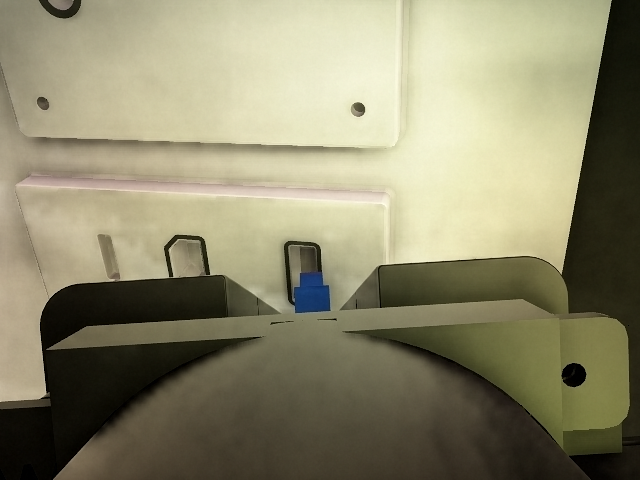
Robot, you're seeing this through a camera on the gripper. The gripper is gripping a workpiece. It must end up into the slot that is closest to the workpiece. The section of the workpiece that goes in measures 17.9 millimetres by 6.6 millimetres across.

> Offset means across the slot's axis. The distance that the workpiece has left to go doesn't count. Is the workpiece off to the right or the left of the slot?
It's off to the right.
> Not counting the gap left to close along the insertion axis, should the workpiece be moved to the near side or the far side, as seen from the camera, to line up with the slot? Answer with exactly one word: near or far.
near
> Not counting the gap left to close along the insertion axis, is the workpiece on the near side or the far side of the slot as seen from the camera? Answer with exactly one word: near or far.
far
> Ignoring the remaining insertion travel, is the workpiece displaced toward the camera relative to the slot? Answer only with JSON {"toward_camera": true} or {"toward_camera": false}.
{"toward_camera": false}
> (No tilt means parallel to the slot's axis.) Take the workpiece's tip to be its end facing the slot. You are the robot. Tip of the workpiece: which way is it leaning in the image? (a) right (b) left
b
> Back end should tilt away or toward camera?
away
